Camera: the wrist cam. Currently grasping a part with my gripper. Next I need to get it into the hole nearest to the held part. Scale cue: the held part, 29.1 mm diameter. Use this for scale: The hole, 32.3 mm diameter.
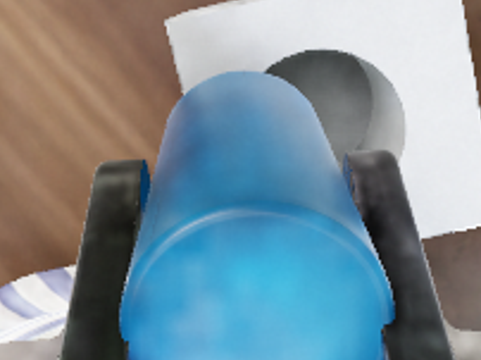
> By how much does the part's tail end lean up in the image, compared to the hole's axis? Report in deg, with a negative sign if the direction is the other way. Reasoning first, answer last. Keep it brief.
Leading end at [242, 145]
50 mm back along its center line: [253, 283]
If it were straight, that would be at [247, 237]
The difference has a component of 46.7 px down in the image
At about 8.1 px/mm, that's 46.7 / 8.1 = 5.8 mm
Its tail end leans asin(5.8 / 50) = 7° that way, so its leading end points up in the image
Answer: -7
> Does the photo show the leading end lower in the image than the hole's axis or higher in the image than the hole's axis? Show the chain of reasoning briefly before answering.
Leading end at [242, 145], hole at [320, 133]
Gap along the axis ≈ 5.0 mm
Pushed straight in, it lands at [242, 139]
Its miss has a component of 6.8 px down in the image
Scale that way ≈ 5.14 px/mm
Offset = 6.8 / 5.14 = 1.3 mm
Answer: Lower
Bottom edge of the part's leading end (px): [241, 217]
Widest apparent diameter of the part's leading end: 158 px
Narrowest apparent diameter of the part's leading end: 148 px
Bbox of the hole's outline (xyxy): [235, 49, 405, 214]
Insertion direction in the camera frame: [0.02, -0.20, 0.98]
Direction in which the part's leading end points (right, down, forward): [0.01, -0.31, 0.95]
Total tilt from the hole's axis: 7°
